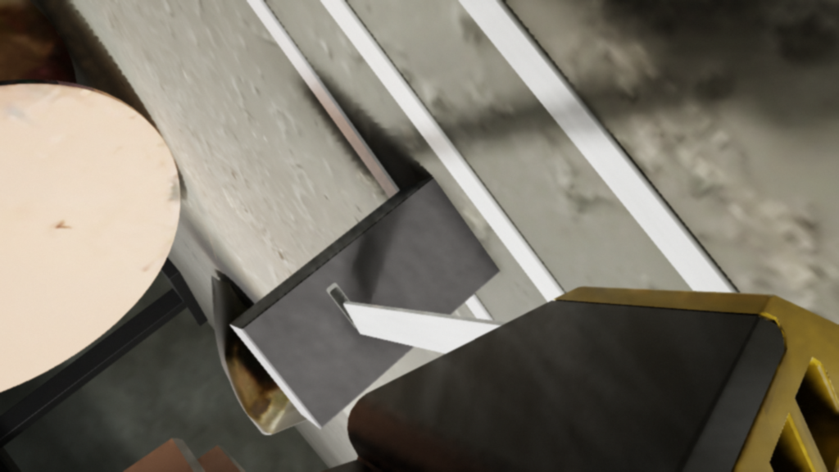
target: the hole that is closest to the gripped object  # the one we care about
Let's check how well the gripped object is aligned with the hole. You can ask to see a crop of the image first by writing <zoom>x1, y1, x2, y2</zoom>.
<zoom>300, 260, 400, 360</zoom>
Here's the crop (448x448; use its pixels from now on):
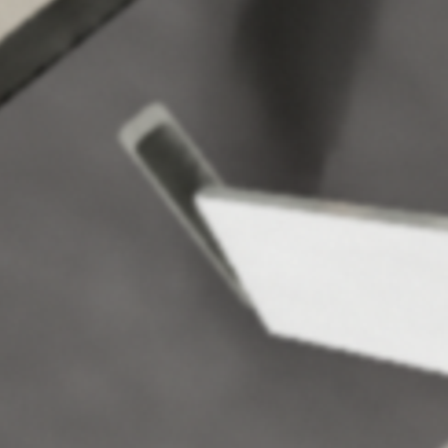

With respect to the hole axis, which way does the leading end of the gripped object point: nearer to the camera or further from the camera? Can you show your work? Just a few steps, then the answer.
If it were straight, the gripped object would be seen about 16° from end-on
It's seen about 21° from end-on
Its rear end leans 21 - 16 = 5° further from the camera, so its leading end points nearer to the camera
Answer: nearer

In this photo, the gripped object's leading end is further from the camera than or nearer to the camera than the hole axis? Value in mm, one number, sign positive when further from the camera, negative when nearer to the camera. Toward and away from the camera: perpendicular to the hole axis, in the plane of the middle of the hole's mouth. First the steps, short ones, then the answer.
Leading end at [240, 259], hole at [204, 205]
Gap along the axis ≈ 4.2 mm
Pushed straight in, it lands at [227, 257]
Its miss has a component of 29.6 px further from the camera
Scale that way ≈ 11.08 px/mm
Offset = 29.6 / 11.08 = 2.7 mm
Answer: 2.7

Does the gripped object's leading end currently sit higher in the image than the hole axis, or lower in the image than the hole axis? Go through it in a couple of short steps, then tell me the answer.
Leading end at [240, 259], hole at [204, 205]
Gap along the axis ≈ 4.2 mm
Pushed straight in, it lands at [227, 257]
Its miss has a component of 48.7 px toward the bottom of the picture
Scale that way ≈ 11.53 px/mm
Offset = 48.7 / 11.53 = 4.2 mm
Answer: lower

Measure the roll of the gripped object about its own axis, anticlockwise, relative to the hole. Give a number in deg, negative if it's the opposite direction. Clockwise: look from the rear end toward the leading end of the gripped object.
-7

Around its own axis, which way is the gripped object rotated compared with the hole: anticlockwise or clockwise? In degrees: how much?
7 deg clockwise

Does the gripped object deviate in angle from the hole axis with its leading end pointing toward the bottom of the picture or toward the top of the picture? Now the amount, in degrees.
1 deg up
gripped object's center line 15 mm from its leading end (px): [306, 271]
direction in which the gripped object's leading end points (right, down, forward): [-0.44, 0.03, 0.90]
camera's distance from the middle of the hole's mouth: 29.5 cm
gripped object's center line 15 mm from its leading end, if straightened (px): [290, 267]
